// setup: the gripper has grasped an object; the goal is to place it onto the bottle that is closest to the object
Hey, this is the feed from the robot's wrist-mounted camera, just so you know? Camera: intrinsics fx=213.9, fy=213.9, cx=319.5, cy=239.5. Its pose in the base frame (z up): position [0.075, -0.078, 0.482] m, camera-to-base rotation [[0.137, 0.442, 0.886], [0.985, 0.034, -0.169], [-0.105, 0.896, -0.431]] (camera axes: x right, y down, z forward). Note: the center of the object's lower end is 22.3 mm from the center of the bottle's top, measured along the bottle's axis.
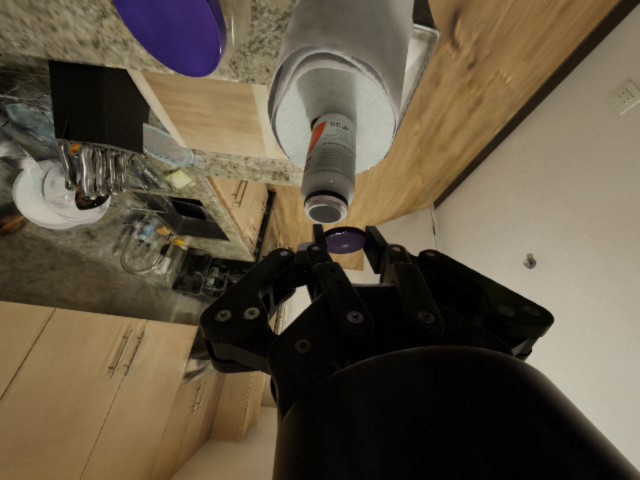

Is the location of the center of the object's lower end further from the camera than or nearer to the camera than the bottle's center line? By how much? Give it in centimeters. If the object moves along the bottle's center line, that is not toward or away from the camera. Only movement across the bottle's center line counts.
Nearer, 0.21 cm
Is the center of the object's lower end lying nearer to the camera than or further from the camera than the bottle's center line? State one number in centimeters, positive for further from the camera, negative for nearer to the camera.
-0.21
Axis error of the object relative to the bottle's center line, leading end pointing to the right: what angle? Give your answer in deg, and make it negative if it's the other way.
-7
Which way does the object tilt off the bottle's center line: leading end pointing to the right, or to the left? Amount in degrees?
Left, 7°
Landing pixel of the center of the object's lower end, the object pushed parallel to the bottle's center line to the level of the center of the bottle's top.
(344, 215)
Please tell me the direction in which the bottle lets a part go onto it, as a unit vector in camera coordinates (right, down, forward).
[0.10, -0.90, 0.43]
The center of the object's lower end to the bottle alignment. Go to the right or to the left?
Left
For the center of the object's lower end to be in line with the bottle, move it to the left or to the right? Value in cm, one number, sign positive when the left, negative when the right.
1.67
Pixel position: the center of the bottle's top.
(325, 215)
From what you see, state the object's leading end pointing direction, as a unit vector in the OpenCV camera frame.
[-0.02, -0.88, 0.48]
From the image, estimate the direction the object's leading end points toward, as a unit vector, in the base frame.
[0.04, -0.13, -0.99]
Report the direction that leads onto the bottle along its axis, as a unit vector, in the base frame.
[0.00, 0.00, -1.00]
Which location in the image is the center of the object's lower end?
(343, 238)
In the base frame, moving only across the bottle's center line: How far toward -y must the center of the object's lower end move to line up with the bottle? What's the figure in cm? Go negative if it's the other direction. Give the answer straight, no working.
1.69
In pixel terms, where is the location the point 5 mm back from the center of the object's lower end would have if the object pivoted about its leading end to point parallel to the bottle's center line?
(342, 244)
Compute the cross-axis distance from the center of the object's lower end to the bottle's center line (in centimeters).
1.69 cm
